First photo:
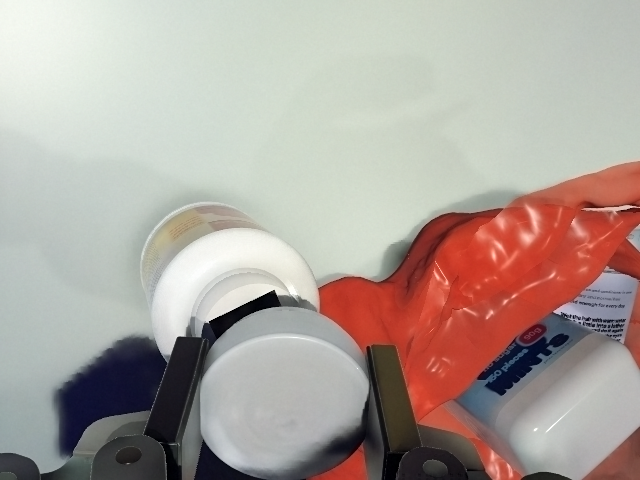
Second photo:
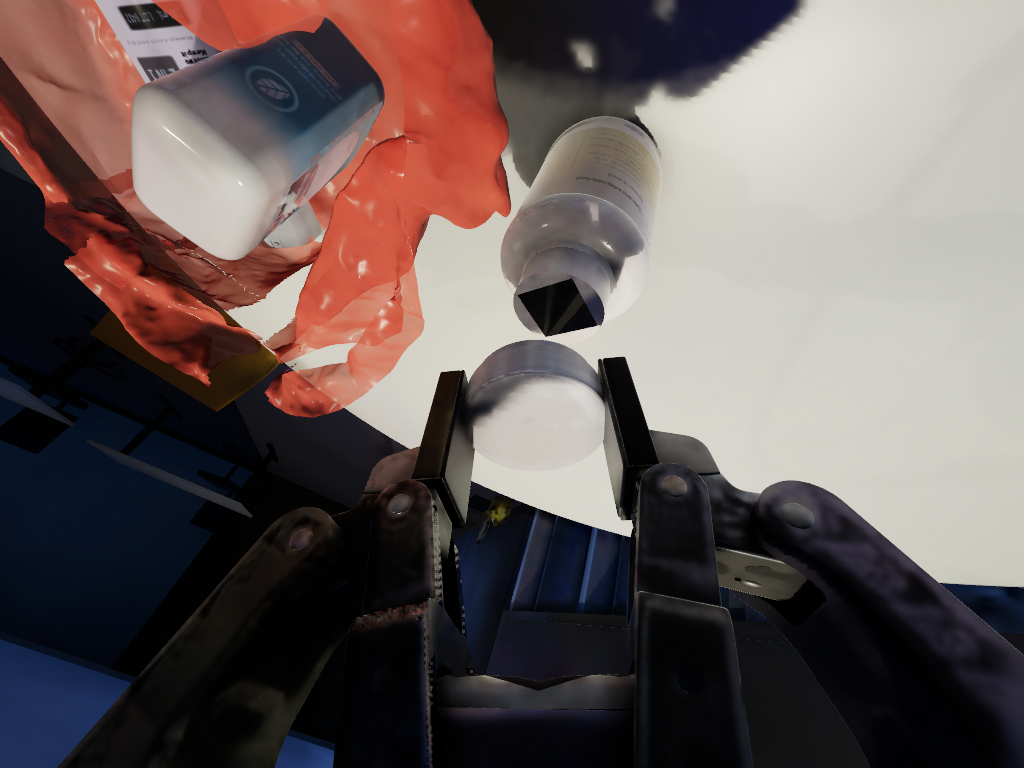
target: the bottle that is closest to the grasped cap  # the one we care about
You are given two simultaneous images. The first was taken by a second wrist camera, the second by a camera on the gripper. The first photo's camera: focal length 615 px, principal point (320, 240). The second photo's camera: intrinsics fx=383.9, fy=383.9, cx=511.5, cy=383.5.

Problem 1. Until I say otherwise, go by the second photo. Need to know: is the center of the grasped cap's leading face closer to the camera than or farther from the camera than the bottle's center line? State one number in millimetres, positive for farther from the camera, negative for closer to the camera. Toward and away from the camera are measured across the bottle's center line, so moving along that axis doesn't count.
2
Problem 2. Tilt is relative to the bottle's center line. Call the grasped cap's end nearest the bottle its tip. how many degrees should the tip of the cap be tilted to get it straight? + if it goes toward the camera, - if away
+16°
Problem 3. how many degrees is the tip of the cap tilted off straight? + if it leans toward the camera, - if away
-16°
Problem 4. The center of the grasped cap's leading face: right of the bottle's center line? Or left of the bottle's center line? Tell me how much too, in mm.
right, 1 mm
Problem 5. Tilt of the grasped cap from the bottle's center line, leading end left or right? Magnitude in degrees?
left, 12°
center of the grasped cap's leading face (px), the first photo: (285, 372)
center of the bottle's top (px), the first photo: (255, 335)
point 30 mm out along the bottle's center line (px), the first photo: (283, 376)
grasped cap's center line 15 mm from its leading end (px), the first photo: (285, 411)
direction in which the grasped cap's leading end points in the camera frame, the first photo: [-0.04, -0.38, 0.92]
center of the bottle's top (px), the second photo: (557, 310)
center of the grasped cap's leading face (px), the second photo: (534, 389)
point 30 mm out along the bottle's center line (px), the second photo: (535, 377)
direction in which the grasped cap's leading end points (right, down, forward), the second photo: [0.04, -0.66, 0.75]
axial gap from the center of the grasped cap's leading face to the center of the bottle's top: 33 mm
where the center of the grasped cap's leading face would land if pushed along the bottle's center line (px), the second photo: (558, 315)
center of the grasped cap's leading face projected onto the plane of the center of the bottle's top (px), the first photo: (254, 328)
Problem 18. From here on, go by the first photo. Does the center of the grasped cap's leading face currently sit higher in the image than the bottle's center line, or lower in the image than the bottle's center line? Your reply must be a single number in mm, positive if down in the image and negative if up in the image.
-2
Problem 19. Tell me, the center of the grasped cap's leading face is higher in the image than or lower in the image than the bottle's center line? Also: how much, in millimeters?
higher, 2 mm
